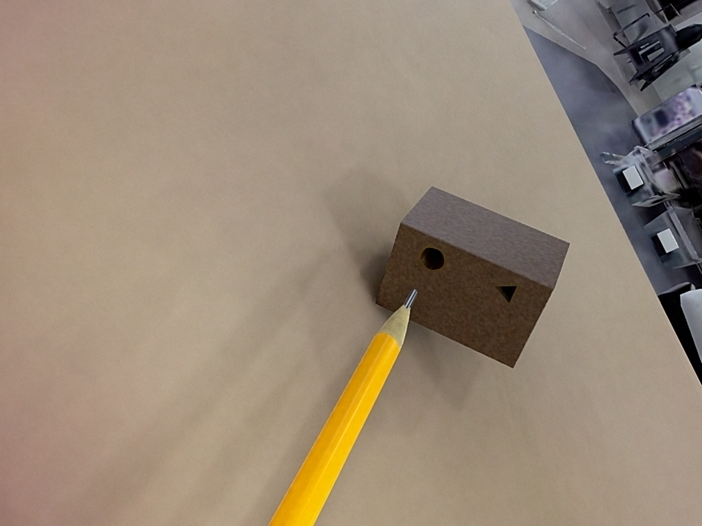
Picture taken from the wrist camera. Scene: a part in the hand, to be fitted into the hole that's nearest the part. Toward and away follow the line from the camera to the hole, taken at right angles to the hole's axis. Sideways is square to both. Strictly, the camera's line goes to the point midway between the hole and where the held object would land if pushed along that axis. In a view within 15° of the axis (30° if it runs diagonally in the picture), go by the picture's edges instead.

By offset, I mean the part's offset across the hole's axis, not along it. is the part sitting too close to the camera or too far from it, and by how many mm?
too far from the camera, 1.1 mm
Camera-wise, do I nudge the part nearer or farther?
nearer
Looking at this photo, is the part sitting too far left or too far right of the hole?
It's sitting too far right.
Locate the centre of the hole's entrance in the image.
[432, 258]
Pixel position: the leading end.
[415, 290]
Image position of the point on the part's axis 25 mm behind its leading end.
[387, 343]
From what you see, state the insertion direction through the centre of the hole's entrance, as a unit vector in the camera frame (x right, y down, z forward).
[0.42, -0.45, 0.79]
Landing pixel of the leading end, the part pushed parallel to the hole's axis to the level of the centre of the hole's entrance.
[433, 263]
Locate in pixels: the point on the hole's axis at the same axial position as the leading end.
[413, 285]
